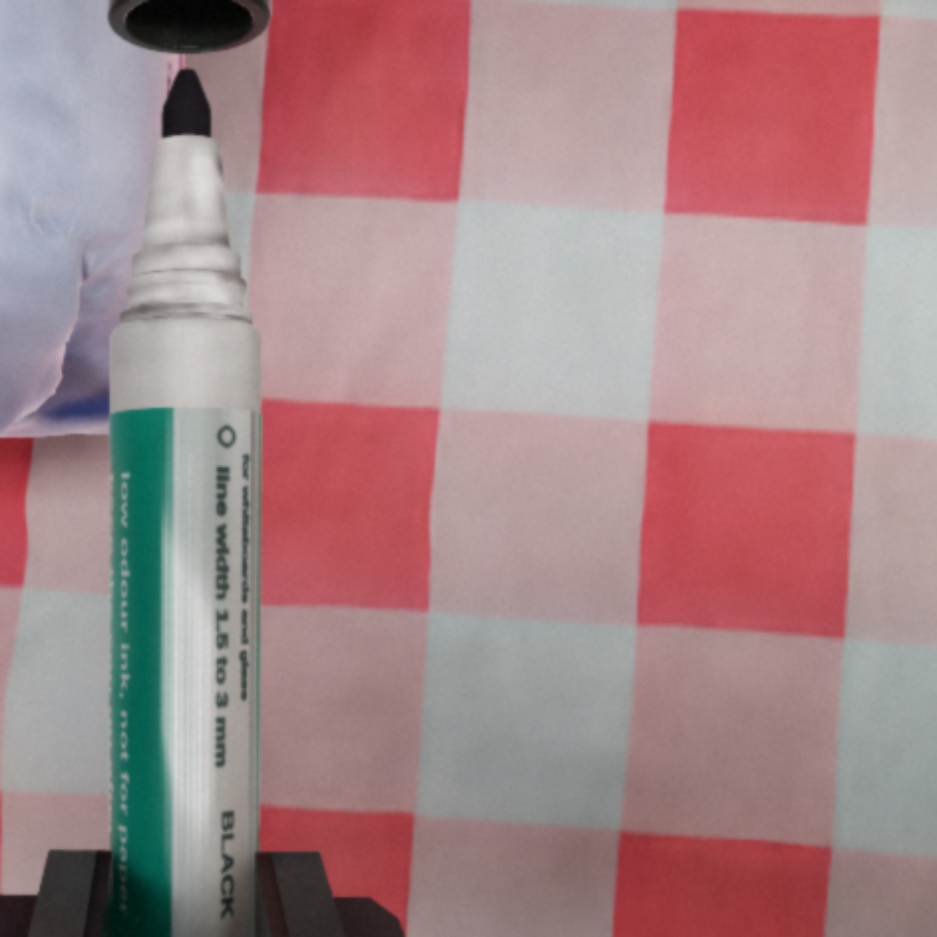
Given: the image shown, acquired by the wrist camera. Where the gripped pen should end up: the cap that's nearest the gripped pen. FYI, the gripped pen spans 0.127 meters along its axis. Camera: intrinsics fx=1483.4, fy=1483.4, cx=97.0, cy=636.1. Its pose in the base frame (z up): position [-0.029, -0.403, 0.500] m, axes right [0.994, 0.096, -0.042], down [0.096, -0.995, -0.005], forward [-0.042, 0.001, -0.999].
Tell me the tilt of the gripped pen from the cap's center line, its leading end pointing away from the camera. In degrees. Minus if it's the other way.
-2
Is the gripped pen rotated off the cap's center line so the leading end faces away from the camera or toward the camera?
Toward
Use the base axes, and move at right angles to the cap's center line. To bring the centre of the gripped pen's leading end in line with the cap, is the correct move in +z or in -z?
+z
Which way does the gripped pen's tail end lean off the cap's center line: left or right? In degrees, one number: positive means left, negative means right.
-1
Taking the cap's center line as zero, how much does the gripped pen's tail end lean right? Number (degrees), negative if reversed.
1
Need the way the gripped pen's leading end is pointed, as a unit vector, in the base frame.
[-0.09, 0.99, 0.04]
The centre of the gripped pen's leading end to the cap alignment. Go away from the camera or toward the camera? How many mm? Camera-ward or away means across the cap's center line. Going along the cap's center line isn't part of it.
5 mm toward
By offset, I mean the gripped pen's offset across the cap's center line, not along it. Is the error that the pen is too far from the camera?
Yes
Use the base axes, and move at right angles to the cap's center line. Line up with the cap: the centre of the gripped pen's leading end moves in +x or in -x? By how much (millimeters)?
0 mm
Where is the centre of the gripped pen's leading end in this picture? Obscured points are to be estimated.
(186, 70)
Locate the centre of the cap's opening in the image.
(189, 22)
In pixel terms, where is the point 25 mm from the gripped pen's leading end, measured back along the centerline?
(185, 314)
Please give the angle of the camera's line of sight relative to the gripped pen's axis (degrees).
71
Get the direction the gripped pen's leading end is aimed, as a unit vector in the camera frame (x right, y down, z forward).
[0.00, -1.00, -0.04]
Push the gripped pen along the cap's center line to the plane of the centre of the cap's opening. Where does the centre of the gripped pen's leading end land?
(187, 41)
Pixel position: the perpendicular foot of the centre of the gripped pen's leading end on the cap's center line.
(188, 52)
